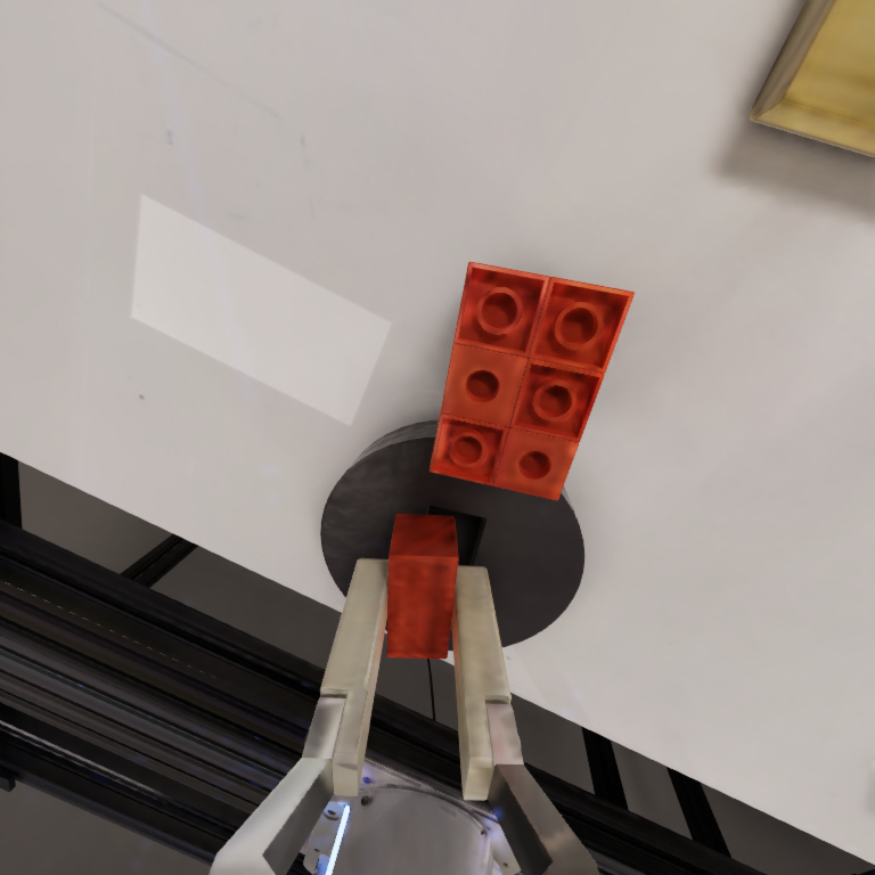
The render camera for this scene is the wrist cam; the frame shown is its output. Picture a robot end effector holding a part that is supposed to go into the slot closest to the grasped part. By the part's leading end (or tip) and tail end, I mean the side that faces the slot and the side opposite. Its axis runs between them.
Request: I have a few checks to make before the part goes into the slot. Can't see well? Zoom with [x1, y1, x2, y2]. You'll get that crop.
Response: [330, 480, 500, 650]
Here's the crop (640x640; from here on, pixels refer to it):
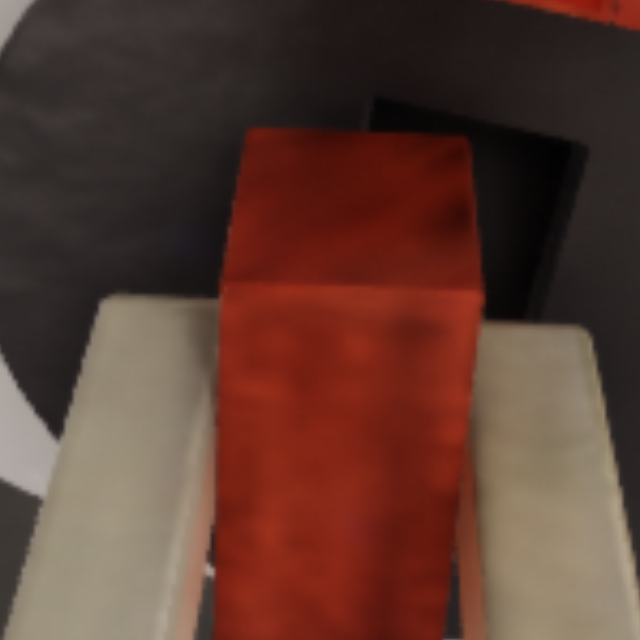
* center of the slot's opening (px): (434, 299)
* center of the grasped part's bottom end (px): (345, 314)
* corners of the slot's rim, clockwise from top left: (368, 93), (591, 146), (493, 482), (299, 433)
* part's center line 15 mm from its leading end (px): (342, 400)
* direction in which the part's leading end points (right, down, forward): [-0.01, -0.38, 0.92]
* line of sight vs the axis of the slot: 42°
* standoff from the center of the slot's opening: 5.6 mm
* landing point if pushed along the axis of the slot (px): (353, 285)

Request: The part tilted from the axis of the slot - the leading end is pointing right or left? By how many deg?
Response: 9° left

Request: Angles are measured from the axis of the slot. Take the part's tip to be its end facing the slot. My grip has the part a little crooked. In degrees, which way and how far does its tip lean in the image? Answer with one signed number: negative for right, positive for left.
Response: 9°

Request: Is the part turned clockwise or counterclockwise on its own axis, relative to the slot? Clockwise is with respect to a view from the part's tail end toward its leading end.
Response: counterclockwise

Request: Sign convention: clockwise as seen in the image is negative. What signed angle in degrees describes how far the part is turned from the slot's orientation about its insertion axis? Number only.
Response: 6
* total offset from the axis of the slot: 11.4 mm
